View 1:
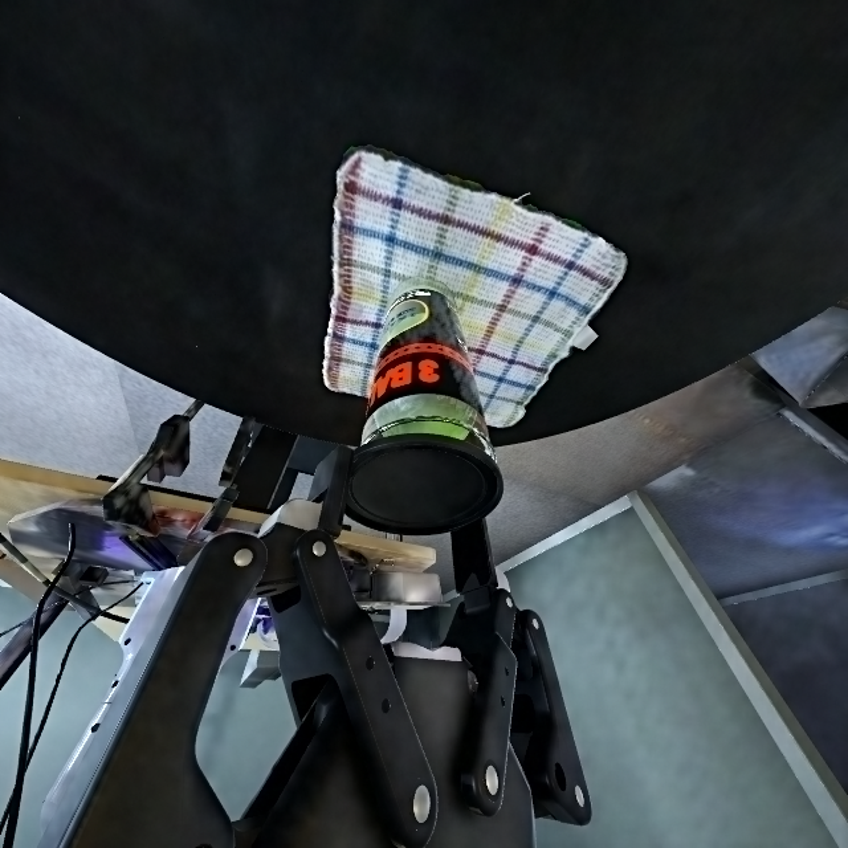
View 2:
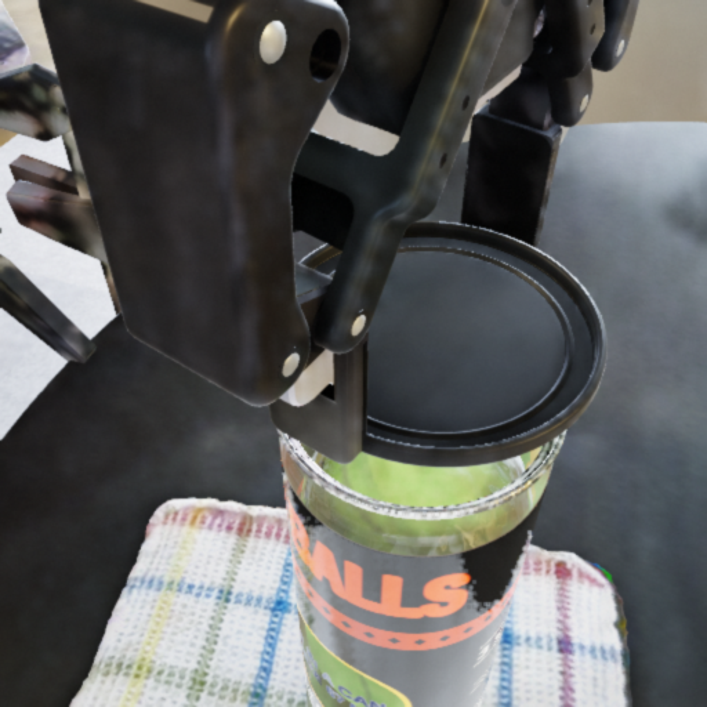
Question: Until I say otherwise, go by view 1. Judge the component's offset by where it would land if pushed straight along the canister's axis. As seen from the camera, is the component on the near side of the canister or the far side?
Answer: near

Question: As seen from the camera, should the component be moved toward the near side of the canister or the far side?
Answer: far

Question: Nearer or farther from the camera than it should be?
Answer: nearer

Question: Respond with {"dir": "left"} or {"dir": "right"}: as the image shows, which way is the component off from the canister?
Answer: {"dir": "left"}
